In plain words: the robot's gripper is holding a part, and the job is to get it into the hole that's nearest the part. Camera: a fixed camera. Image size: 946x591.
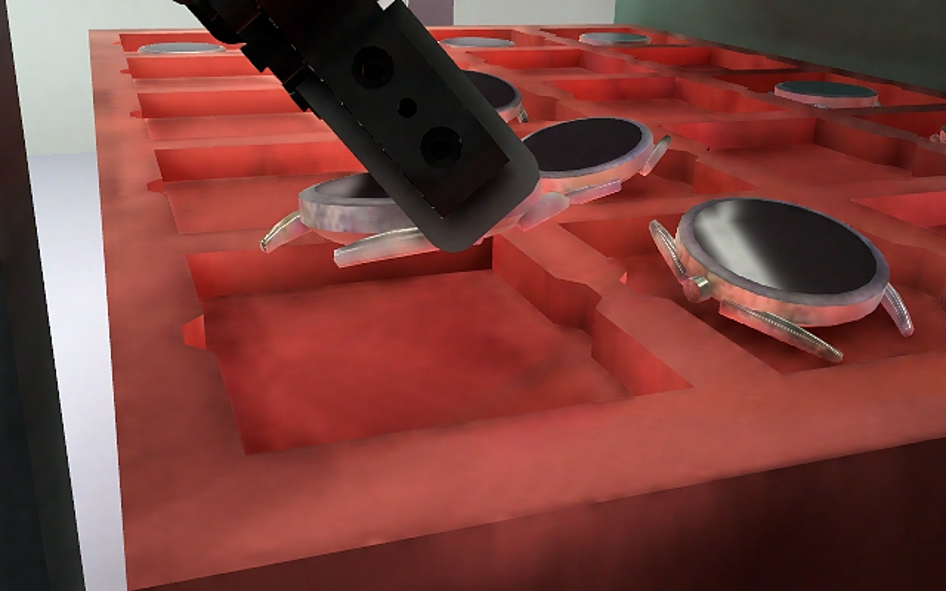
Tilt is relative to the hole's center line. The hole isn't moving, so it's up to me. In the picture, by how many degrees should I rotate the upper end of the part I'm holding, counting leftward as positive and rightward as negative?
-5°
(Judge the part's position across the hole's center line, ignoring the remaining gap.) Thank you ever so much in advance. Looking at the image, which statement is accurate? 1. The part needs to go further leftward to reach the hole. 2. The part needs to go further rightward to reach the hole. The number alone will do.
1
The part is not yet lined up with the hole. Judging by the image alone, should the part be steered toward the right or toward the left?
Toward the left
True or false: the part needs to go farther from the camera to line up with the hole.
False
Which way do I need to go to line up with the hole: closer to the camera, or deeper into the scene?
Closer to the camera.
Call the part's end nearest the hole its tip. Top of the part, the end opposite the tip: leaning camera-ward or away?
Away
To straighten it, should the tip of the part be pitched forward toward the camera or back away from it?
The tip should be pitched back away from the camera.
